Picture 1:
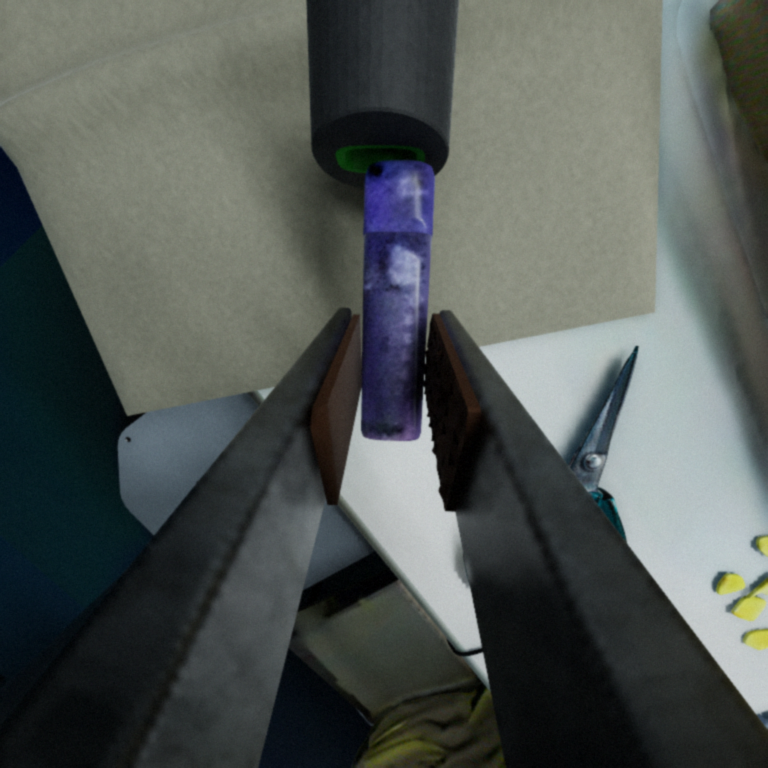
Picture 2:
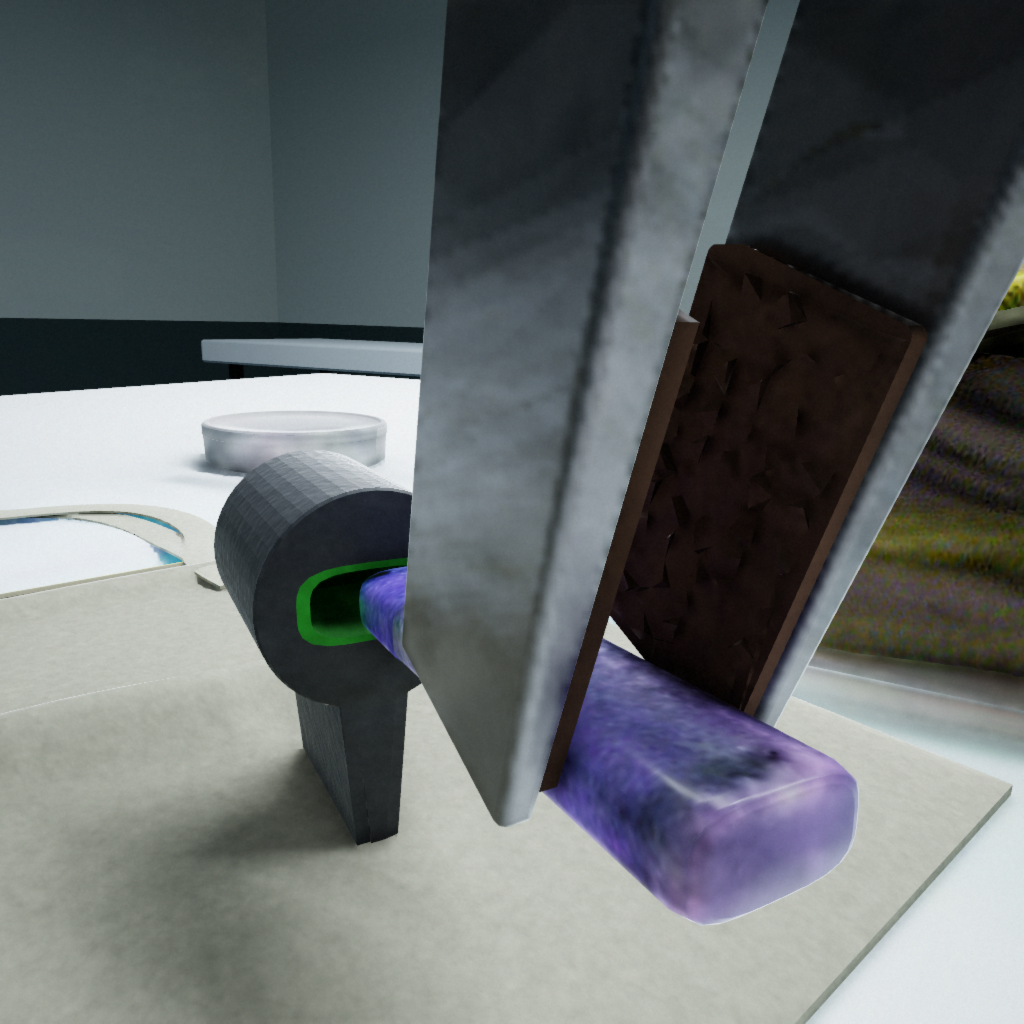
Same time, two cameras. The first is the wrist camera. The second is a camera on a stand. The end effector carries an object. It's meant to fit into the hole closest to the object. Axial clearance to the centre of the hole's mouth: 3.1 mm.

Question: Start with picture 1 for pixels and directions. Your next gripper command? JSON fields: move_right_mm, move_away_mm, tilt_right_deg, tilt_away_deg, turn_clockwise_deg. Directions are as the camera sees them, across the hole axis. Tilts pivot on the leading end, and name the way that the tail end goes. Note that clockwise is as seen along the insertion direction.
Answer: {"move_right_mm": -5.9, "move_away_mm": 1.9, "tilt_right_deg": 0, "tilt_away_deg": 4, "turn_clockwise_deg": 0}

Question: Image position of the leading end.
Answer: x=400, y=169

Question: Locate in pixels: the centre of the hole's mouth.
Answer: x=380, y=160

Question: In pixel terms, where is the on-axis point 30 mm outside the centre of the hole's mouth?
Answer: x=378, y=266

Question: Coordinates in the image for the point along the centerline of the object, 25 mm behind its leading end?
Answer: x=396, y=258

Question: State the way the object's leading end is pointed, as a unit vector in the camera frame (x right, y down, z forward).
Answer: [0.03, -0.98, -0.17]

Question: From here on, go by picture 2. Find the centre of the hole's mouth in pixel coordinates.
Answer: x=372, y=601

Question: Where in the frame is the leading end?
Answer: x=411, y=592

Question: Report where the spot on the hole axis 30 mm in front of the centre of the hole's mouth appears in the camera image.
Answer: x=441, y=668

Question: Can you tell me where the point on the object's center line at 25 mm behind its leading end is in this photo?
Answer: x=473, y=635

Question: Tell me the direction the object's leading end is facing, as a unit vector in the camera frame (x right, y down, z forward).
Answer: [-0.48, -0.16, 0.86]

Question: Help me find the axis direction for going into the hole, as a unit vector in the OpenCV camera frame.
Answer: [-0.48, -0.22, 0.85]

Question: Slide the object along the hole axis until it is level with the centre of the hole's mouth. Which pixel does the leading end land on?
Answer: x=405, y=587

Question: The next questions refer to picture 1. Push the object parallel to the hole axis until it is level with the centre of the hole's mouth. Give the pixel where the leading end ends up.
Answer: x=400, y=157
